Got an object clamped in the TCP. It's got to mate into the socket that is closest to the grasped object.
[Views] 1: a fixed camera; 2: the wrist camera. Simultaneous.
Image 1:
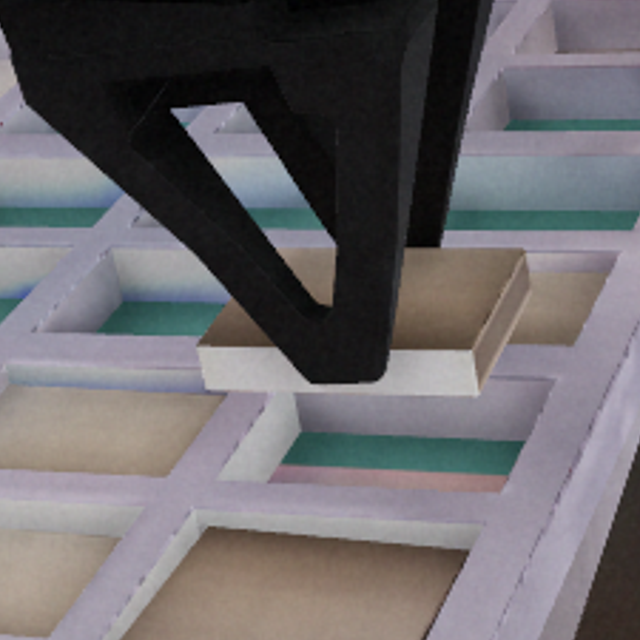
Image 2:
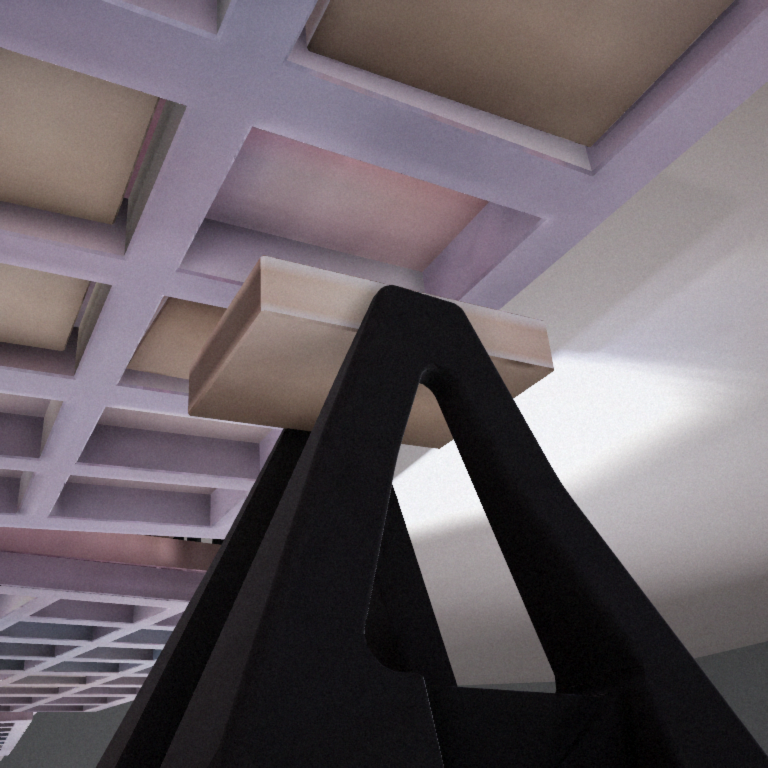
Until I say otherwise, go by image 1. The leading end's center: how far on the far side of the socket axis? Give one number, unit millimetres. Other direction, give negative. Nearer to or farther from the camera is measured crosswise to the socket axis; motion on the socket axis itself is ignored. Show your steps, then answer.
Image 1: leading end at (372, 342), socket at (387, 429)
Image 2: leading end at (364, 343), socket at (357, 244)
Let g be the gap along the axis, d the offset away from image 1's camera, and s the offset to the right in image 1
s ≈ -0.1 mm
In image 1 it looks 16.4 mm out along the axis: 0.87 g + 0.5 d = 16.4
In image 2 it looks 17.3 mm out along the axis: 0.8 g - 0.59 d + 0.07 s = 17.3
Solving: g = 20.1 mm, d = -2.1 mm
So: -2.1
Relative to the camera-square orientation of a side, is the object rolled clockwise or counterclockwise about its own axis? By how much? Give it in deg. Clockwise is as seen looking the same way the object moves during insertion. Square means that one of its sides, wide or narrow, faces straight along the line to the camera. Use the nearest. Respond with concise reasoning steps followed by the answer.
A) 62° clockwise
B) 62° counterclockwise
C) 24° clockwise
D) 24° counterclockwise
Across its leading end, its midline runs from (242, 340) to (507, 344)
Square to the camera, that would run from (233, 368) to (510, 315)
So it's rolled about 24° clockwise
So: C
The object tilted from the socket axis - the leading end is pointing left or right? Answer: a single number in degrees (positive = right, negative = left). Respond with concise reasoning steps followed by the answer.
Leading end at (372, 342)
10 mm back along its center line: (362, 295)
If it were straight, that would be at (363, 294)
The difference has a component of 0.8 px left
At about 5.46 px/mm, that's 0.8 / 5.46 = 0.1 mm
Its tail end leans asin(0.1 / 10) = 1° that way, so its leading end points right
So: 1
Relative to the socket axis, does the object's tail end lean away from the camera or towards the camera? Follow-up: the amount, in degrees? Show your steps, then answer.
Leading end at (372, 342)
10 mm back along its center line: (362, 295)
If it were straight, that would be at (363, 294)
The difference has a component of 0.3 px towards the camera
At about 2.43 px/mm, that's 0.3 / 2.43 = 0.1 mm
Its tail end leans asin(0.1 / 10) = 1° that way, so its leading end points away from the camera
So: Towards, 1°
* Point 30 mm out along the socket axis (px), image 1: (363, 289)
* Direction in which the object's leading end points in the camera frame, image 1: [0.15, 0.86, 0.48]
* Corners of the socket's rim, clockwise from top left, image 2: (251, 126), (544, 217), (429, 325), (176, 270)
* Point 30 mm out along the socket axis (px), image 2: (370, 387)
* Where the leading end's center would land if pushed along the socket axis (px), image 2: (356, 251)
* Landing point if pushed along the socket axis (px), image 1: (388, 434)
